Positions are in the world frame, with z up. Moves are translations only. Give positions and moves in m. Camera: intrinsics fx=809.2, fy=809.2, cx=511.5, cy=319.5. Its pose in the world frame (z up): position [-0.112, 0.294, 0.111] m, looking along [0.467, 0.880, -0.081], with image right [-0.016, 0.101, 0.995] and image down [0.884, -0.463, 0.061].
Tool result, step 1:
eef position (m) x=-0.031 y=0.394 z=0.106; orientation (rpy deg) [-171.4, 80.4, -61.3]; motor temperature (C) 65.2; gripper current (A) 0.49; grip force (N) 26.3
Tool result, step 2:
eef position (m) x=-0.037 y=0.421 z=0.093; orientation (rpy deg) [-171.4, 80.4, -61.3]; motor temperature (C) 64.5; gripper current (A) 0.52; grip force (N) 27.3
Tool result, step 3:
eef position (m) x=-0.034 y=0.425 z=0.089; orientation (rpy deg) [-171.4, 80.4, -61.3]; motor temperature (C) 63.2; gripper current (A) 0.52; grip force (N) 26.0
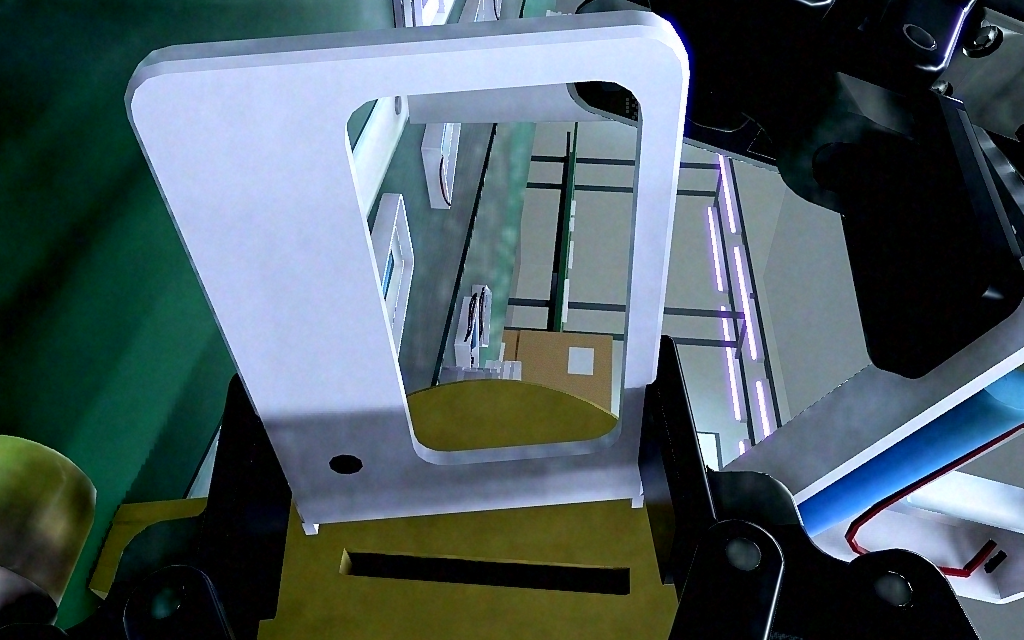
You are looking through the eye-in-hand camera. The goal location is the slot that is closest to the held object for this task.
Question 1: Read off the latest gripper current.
0.52 A
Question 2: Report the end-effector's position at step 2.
x=-0.037 y=0.421 z=0.093
